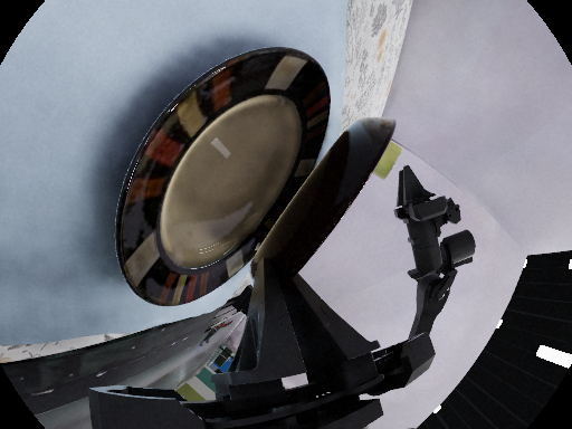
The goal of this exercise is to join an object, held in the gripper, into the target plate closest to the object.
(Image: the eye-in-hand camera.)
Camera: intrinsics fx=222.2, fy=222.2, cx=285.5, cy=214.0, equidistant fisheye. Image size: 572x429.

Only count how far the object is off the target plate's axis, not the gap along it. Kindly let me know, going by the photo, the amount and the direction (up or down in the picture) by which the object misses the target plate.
Up, 24.6 mm
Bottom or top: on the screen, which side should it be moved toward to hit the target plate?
bottom
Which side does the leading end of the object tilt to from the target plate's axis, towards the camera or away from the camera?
Towards
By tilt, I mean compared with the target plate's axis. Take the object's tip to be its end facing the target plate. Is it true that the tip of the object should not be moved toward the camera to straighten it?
Yes
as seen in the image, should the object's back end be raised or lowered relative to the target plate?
it should be raised.
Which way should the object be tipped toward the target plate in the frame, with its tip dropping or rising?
dropping
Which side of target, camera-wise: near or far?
Far.
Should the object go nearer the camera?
Yes
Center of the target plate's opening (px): x=255, y=195
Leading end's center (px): x=302, y=191
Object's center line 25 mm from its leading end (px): x=325, y=207
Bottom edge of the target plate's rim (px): x=193, y=296
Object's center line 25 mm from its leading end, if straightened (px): x=325, y=206
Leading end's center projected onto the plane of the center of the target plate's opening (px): x=283, y=178
